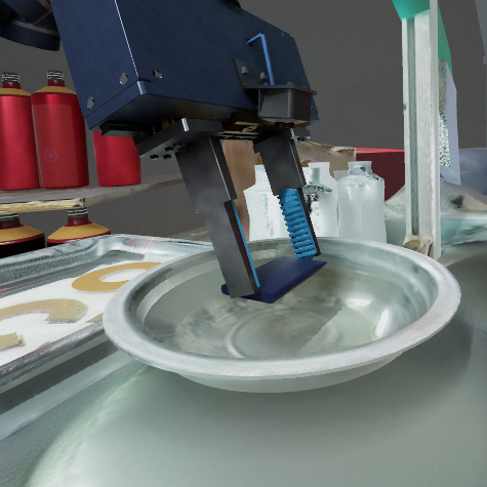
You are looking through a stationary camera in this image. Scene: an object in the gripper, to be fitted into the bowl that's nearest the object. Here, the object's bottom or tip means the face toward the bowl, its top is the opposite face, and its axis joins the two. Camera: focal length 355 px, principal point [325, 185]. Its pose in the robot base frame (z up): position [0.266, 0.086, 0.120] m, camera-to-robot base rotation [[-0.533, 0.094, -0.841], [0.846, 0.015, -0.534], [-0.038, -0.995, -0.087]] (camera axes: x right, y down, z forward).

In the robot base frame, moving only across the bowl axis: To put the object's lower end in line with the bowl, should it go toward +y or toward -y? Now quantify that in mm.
0.8 mm +y
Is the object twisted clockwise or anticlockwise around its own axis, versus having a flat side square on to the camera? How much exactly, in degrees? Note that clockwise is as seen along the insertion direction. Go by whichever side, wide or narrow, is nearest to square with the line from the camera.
35° clockwise
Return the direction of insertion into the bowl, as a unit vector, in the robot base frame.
[0.00, 0.00, -1.00]
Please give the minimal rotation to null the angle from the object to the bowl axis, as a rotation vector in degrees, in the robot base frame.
[1, 0, 0]
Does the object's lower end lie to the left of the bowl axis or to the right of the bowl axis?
Left
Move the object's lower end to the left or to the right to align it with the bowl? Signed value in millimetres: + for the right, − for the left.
+9.5
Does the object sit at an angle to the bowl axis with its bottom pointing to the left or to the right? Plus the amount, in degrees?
0°
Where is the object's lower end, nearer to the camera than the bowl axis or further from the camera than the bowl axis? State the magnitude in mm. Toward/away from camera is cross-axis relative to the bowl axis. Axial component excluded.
10.2 mm nearer
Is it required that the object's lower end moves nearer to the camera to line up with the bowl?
No
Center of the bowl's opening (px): [291, 277]
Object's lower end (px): [276, 280]
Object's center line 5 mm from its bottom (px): [276, 273]
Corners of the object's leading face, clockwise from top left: [221, 294], [278, 263], [322, 269], [273, 304]
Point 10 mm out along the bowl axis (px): [290, 262]
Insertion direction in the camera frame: [0.04, 1.00, 0.09]
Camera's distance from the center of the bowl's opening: 23.9 cm
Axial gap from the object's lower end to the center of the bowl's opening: 1.9 mm
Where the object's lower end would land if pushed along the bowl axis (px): [276, 283]
